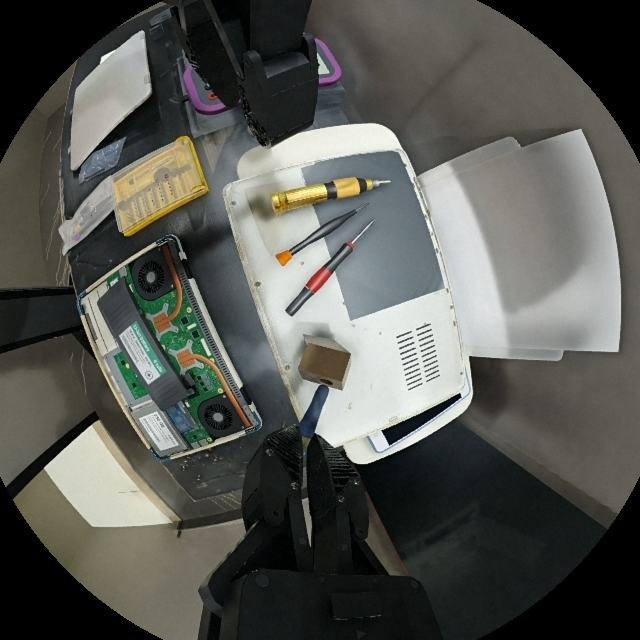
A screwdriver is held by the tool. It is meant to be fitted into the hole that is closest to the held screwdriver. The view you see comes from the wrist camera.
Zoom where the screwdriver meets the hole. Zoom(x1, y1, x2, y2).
zoom(280, 340, 380, 440)
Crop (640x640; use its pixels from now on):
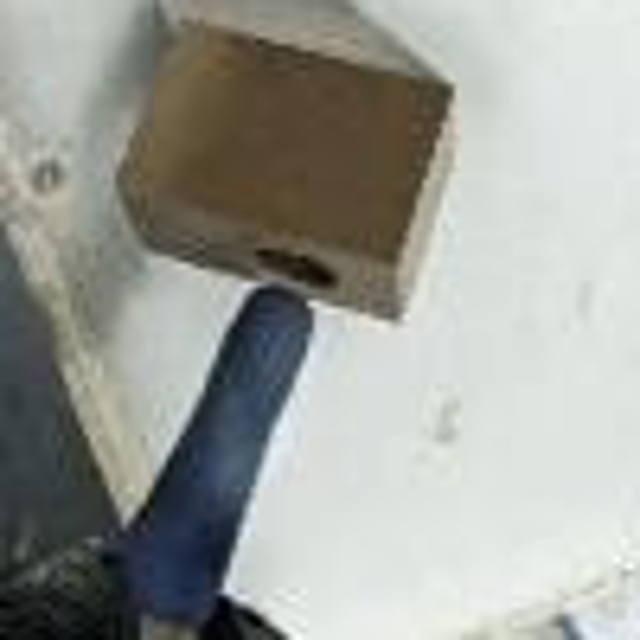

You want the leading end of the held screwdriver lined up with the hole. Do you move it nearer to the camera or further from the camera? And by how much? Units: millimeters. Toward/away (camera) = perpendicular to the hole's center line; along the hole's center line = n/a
Hard to tell from this view: somewhere between 6.0 mm further and 19.0 mm further. I'd look again from closer, or from another side.

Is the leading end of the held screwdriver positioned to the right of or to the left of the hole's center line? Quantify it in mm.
0.1 mm right

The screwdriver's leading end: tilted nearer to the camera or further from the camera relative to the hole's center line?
Nearer

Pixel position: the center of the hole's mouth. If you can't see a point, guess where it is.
(296, 267)

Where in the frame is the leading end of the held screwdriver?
(289, 290)

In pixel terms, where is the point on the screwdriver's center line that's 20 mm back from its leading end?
(227, 435)

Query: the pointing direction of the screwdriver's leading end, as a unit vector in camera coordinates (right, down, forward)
[0.39, -0.85, 0.36]

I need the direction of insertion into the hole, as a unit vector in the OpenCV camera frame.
[0.33, -0.80, 0.50]

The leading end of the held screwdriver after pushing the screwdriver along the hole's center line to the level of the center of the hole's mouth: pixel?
(303, 250)

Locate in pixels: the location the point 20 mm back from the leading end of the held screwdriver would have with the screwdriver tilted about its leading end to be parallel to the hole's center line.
(236, 435)
